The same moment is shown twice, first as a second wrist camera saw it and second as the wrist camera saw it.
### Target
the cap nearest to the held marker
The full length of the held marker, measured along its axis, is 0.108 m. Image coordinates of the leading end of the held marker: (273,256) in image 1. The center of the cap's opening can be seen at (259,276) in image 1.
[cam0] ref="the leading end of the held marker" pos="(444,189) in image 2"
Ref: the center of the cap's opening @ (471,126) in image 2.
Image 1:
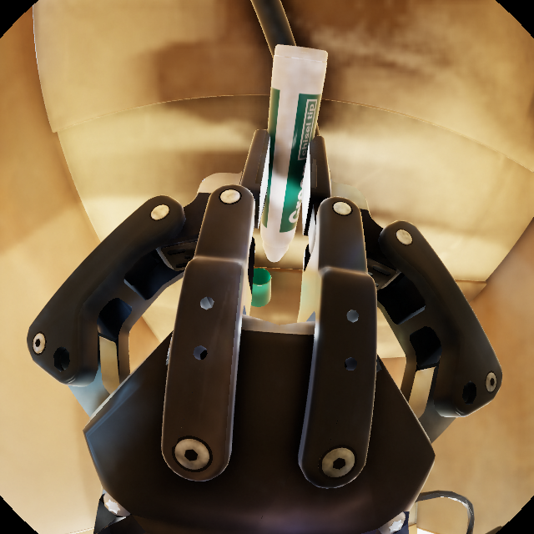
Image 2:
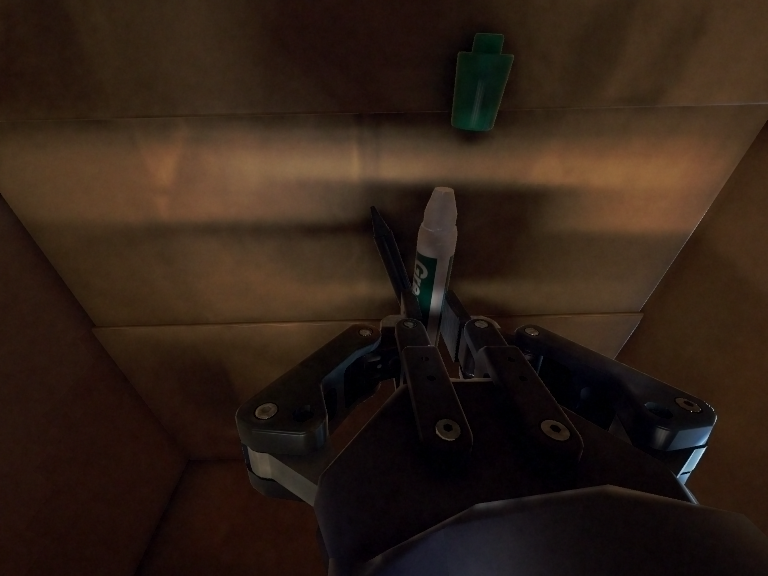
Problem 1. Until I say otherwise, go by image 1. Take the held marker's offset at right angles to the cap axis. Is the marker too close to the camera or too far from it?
Too close
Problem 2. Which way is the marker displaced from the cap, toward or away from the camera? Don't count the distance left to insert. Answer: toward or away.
toward
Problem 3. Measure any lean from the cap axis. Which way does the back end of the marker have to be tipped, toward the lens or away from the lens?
Away from the lens
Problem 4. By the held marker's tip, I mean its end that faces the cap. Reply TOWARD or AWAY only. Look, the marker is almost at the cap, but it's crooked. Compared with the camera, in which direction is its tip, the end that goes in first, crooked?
AWAY
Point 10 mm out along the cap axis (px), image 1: (260,265)
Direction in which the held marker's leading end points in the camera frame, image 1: [-0.07, 0.61, 0.79]
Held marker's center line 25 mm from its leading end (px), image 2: (436,243)
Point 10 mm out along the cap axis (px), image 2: (466,152)
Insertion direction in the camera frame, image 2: [0.05, -0.78, -0.62]
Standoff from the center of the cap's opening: 23.8 mm
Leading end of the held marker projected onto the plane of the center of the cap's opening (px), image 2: (454,127)
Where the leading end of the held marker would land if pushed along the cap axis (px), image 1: (270,282)
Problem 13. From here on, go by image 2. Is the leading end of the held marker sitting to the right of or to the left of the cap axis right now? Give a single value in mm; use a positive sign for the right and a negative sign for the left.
-6.3
